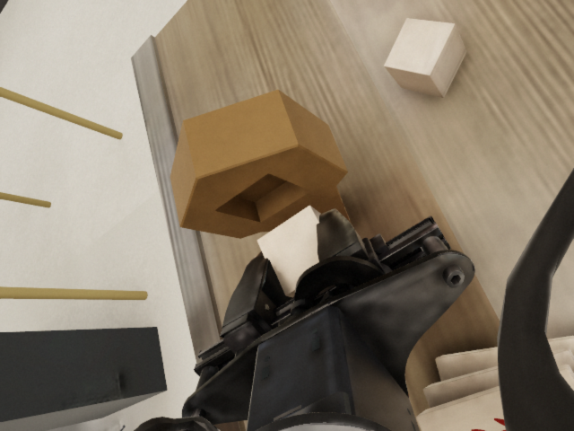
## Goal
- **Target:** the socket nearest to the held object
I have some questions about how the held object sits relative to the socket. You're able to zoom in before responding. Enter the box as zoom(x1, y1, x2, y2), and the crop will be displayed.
zoom(130, 90, 360, 320)
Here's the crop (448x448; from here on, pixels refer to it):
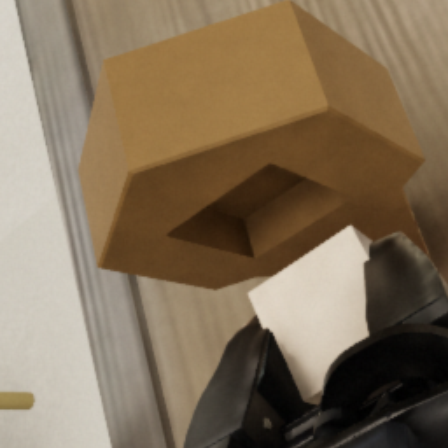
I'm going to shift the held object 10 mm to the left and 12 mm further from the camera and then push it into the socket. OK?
No. That move goes the wrong way. Swing the held object's rear end 7.5° to the left and 3.8° further from the camera, pivoting on its leading end. Turn it 10.9° anticlockwise, as seen from its rear end. Shift the held object 10 mm to the left and 12 mm nearer to the camera. Then guide it straight in.
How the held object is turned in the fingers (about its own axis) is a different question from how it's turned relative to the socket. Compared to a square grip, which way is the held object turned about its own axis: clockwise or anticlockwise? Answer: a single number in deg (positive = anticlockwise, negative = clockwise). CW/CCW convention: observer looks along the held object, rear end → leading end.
+0.5
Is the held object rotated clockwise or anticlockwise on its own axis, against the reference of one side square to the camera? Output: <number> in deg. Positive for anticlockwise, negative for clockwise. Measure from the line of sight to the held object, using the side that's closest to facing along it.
+15.4
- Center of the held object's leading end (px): [324, 274]
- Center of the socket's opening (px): [261, 216]
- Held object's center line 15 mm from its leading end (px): [351, 328]
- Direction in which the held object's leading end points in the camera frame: [-0.40, -0.80, 0.45]
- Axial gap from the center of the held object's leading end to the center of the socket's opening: 14 mm
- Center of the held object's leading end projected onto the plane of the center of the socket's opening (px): [308, 225]
